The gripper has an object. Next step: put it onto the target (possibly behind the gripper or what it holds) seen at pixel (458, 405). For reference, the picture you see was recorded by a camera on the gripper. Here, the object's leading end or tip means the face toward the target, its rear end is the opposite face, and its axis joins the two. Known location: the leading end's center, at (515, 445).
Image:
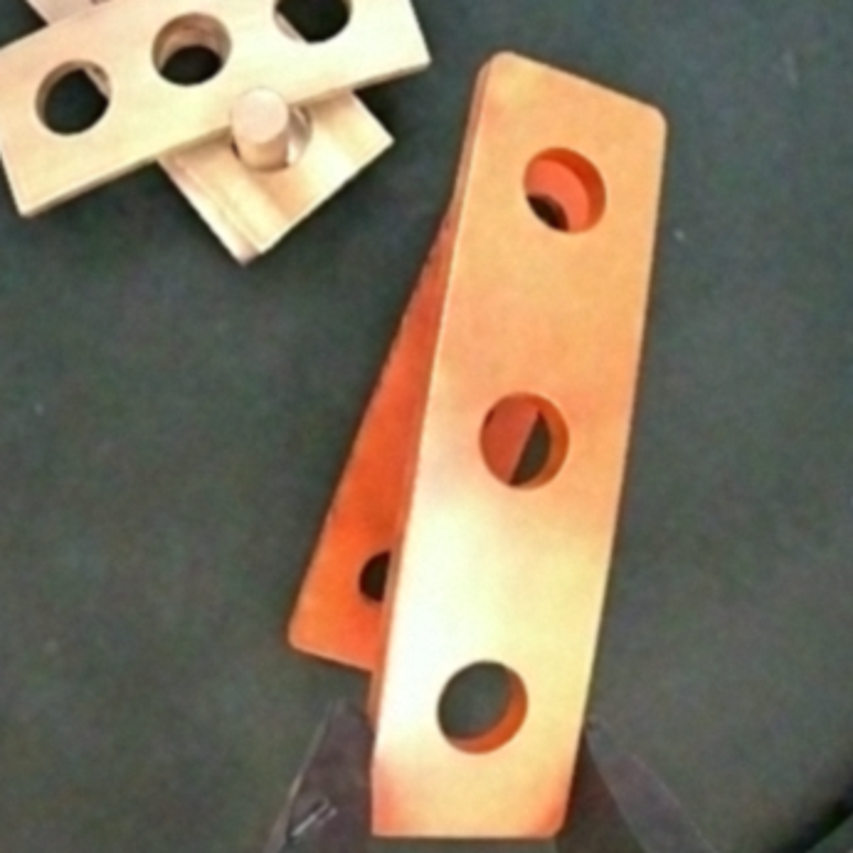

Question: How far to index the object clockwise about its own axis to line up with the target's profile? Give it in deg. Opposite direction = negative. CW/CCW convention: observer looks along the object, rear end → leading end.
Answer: 9
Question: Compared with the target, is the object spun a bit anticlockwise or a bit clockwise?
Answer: anticlockwise
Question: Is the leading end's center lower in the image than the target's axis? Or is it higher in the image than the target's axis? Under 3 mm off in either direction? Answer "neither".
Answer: neither
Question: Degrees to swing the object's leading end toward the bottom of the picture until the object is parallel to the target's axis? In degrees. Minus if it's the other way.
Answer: -11
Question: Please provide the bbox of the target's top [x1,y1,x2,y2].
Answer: [282, 101, 640, 688]
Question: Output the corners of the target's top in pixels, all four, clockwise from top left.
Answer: (497, 101), (640, 173), (426, 688), (282, 648)
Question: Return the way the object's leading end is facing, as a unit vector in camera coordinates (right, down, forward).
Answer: [-0.35, -0.12, 0.93]
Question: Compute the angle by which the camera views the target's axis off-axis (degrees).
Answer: 14 degrees
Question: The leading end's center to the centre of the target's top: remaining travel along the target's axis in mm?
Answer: Can't tell exactly from nearly end-on: roughly 36 to 52 mm. A look from the side would settle it.
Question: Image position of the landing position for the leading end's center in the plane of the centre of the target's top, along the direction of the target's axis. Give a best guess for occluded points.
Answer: (456, 407)
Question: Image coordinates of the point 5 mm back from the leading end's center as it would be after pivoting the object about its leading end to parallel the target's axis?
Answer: (526, 452)
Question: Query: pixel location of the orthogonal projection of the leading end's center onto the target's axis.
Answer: (518, 443)
